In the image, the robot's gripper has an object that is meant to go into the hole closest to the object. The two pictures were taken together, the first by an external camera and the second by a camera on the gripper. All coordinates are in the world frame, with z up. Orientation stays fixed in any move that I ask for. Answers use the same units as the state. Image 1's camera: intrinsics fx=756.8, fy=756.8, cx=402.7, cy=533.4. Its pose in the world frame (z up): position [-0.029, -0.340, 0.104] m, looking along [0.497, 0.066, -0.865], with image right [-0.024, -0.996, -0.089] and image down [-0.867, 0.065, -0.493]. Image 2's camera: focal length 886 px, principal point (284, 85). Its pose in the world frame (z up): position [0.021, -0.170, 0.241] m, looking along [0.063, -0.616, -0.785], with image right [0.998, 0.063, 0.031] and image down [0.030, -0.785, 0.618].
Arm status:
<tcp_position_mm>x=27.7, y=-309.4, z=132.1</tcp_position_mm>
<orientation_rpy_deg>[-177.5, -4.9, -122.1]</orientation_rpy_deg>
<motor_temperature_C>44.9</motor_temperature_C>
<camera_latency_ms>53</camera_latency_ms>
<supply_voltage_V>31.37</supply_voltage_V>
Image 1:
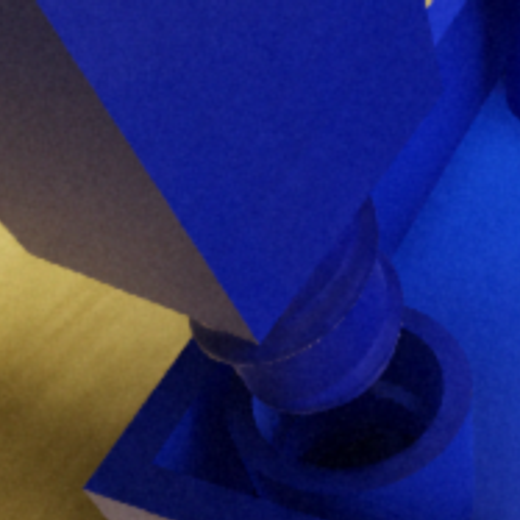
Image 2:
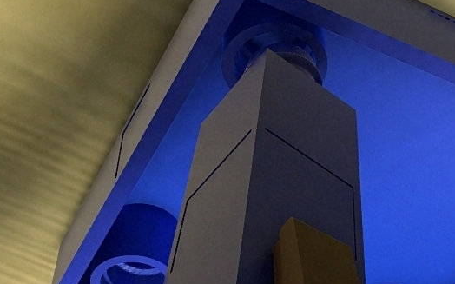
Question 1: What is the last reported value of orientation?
[-177.5, -4.9, -122.1]

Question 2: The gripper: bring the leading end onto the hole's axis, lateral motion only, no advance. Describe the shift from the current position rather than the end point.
x=-1.7, y=-2.4, z=0.0

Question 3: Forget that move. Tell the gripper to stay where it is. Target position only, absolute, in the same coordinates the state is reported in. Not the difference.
x=27.7, y=-309.4, z=132.1
